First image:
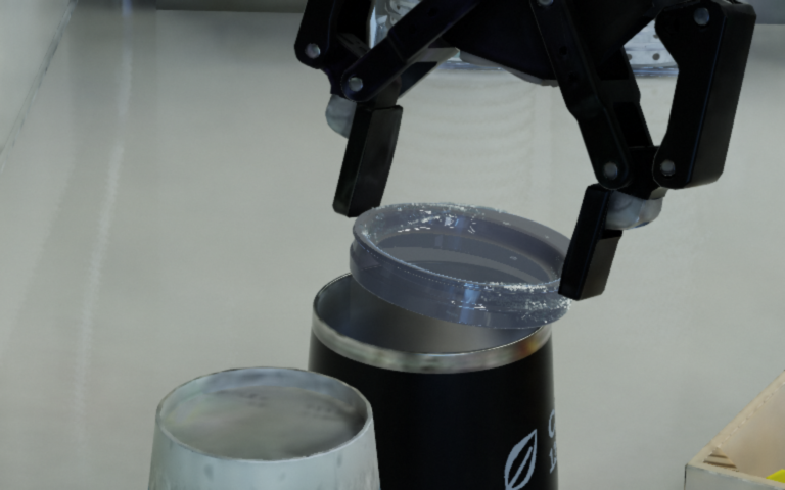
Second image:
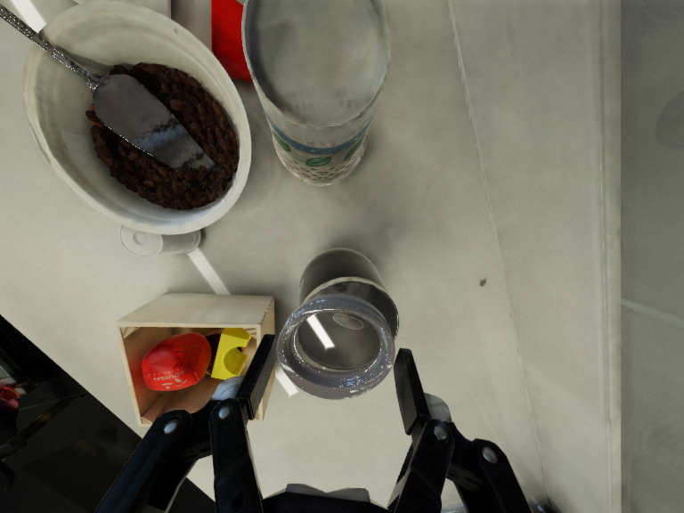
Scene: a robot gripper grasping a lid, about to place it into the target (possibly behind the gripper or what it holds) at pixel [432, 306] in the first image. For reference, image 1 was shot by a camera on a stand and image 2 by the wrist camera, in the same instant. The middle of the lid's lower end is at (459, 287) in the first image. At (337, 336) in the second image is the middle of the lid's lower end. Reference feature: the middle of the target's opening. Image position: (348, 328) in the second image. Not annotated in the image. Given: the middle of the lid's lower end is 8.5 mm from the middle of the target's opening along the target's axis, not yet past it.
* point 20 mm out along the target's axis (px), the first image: (433, 250)
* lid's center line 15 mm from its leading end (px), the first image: (468, 245)
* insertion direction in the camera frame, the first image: [-0.02, 0.93, 0.37]
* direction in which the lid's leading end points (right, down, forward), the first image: [-0.18, 0.93, 0.32]
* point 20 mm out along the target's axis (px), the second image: (352, 347)
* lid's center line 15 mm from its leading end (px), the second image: (335, 354)
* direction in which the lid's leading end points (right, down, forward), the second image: [0.03, -0.38, 0.92]
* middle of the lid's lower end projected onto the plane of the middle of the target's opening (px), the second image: (336, 329)
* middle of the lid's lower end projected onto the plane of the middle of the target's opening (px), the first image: (458, 311)

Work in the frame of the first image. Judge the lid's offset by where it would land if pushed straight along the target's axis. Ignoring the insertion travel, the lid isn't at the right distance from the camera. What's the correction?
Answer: Move it farther from the camera.

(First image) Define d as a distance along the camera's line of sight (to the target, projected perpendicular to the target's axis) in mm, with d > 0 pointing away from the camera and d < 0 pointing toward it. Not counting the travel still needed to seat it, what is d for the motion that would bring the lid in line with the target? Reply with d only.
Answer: 4

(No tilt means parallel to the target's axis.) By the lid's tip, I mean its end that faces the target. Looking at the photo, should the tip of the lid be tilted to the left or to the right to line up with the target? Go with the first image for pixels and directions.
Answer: To the right.

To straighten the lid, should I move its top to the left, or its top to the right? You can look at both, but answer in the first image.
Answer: Top to the left

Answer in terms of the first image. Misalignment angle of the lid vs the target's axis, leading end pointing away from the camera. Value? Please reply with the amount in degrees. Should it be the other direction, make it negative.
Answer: -3.3

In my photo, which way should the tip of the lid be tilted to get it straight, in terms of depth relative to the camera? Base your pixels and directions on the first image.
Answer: Away from the camera
